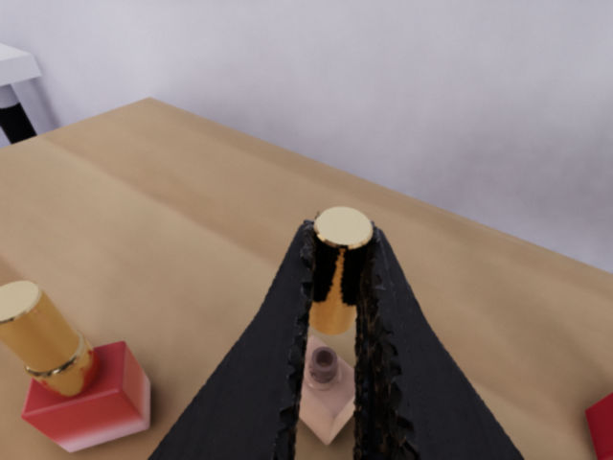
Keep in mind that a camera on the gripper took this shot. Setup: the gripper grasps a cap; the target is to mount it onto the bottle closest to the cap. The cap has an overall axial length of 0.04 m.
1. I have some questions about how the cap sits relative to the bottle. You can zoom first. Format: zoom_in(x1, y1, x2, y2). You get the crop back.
zoom_in(230, 190, 420, 380)
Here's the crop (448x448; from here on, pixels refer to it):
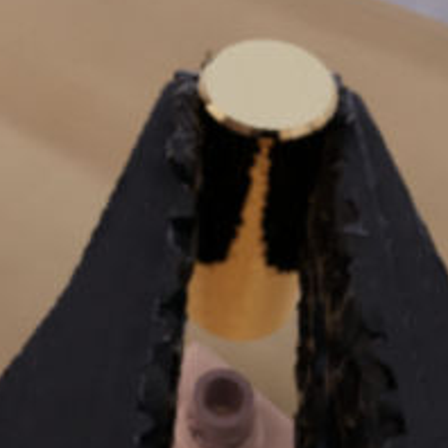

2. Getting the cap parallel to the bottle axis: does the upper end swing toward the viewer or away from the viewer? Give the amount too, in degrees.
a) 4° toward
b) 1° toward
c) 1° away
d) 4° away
d

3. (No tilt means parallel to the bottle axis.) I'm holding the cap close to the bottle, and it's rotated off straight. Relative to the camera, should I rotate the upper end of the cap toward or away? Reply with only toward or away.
away
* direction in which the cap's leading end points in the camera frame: [-0.03, 0.70, 0.71]
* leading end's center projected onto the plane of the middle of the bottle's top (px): (223, 392)
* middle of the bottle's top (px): (223, 397)
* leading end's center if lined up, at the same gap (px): (238, 292)
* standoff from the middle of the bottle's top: 29.1 mm

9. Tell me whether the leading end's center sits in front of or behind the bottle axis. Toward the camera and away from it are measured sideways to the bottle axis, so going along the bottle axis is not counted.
behind

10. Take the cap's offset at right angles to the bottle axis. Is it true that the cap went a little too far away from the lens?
Yes
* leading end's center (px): (238, 287)
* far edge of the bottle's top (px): (227, 367)
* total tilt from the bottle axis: 4°
